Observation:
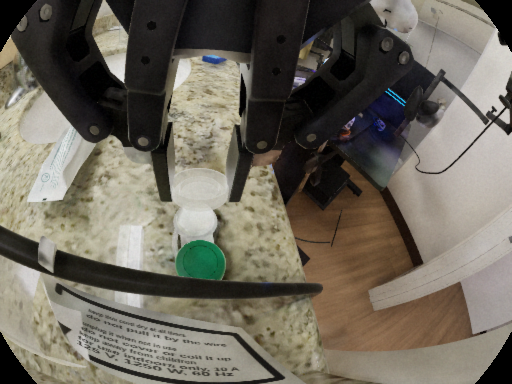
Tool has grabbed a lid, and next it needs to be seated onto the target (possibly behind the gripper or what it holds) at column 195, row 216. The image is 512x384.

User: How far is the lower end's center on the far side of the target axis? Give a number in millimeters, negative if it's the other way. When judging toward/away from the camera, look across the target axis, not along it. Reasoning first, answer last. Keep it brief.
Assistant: Lower end at (199, 193), target at (195, 216)
Gap along the axis ≈ 34.5 mm
Pushed straight on, it lands at (199, 222)
Its miss has a component of 6.4 px nearer to the camera
Scale that way ≈ 1.27 px/mm
Offset = 6.4 / 1.27 = 5.0 mm
Final answer: -5.0

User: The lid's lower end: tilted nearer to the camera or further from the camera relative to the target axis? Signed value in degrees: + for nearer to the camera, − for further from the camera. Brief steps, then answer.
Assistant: If it were straight, the lid would be seen about 36° from end-on
It's seen about 55° from end-on
Its upper end leans 55 - 36 = 19° further from the camera, so its lower end points nearer to the camera
Final answer: 19
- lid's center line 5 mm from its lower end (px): (200, 185)
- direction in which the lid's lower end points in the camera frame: [-0.18, 0.83, 0.53]
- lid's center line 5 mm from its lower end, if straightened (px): (200, 187)
